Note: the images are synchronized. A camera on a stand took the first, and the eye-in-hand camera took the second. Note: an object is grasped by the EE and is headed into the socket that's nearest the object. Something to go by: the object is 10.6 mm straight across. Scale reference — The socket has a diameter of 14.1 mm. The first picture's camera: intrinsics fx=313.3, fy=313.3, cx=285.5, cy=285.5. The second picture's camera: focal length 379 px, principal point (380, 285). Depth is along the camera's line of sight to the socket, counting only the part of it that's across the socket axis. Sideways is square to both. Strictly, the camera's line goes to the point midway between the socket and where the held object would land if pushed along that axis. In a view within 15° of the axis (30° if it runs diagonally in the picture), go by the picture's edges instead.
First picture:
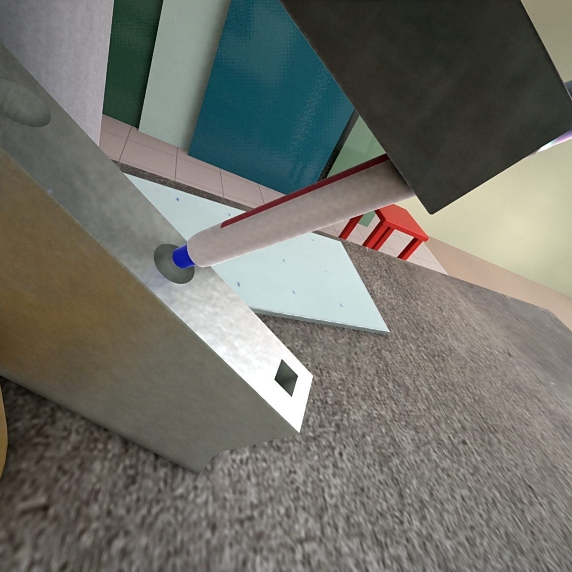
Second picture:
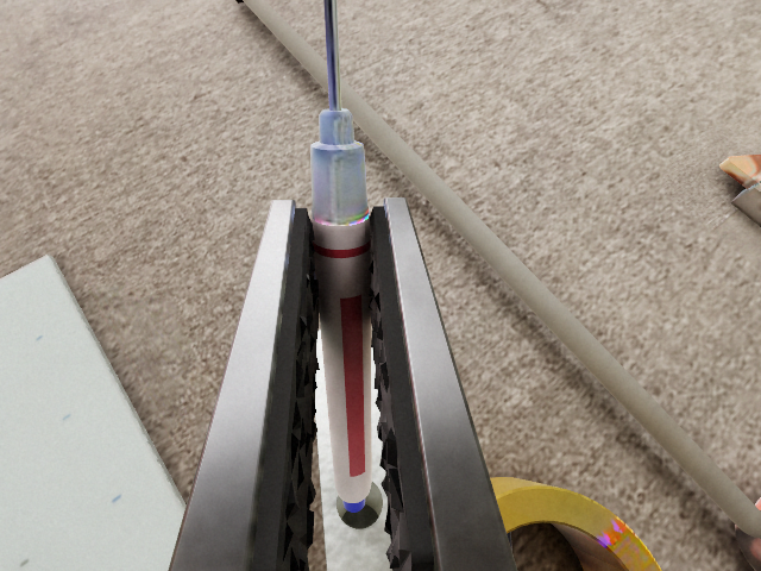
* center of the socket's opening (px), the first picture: (175, 263)
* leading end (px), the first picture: (179, 258)
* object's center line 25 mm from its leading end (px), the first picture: (242, 234)
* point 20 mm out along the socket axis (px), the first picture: (215, 230)
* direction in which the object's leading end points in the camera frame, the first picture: [-0.86, 0.23, 0.46]
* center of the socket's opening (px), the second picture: (359, 502)
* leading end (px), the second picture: (354, 502)
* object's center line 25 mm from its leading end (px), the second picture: (351, 450)
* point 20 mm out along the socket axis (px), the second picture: (358, 478)
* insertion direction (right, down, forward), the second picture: [-0.03, 0.71, 0.70]
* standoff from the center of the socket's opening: 1.1 mm
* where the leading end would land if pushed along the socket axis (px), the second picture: (354, 503)
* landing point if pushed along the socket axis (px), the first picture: (177, 260)
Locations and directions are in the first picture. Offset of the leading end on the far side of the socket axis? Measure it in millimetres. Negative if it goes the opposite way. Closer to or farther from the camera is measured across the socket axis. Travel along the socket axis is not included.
+1.6
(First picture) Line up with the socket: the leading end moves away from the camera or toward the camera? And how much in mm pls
1.6 mm toward
